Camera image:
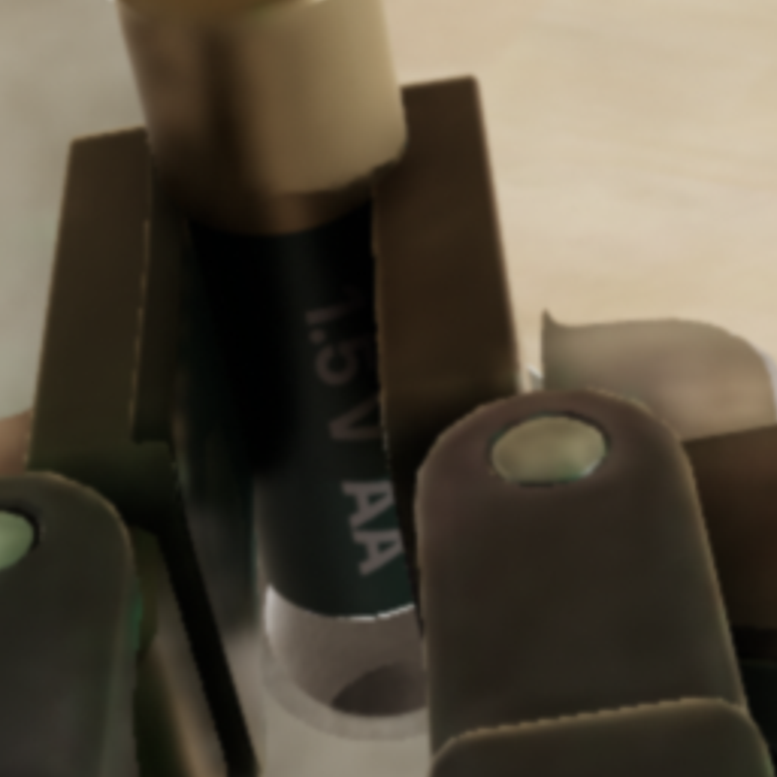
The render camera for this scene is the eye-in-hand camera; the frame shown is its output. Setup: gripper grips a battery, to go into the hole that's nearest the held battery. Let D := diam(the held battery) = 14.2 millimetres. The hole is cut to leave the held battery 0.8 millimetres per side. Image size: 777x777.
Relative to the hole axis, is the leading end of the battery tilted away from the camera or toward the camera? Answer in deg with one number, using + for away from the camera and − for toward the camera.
-16.7
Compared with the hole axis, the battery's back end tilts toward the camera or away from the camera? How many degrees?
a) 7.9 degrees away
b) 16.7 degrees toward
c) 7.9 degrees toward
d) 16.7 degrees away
d
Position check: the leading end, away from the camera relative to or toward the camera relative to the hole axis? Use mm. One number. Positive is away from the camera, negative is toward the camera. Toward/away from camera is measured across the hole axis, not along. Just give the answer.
0.2
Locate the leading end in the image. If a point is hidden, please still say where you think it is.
[365, 544]
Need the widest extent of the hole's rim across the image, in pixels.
233 px
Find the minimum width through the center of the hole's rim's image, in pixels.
215 px
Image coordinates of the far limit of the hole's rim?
[359, 502]
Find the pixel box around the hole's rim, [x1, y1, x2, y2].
[265, 499, 496, 717]
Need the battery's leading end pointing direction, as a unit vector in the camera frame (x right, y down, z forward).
[0.12, 0.75, 0.65]
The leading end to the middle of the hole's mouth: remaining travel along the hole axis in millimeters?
9.9 mm
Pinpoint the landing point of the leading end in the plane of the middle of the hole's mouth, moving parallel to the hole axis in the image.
[377, 603]
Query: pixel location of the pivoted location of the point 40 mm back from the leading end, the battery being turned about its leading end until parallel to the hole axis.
[298, 226]
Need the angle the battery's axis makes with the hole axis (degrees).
16.7 degrees
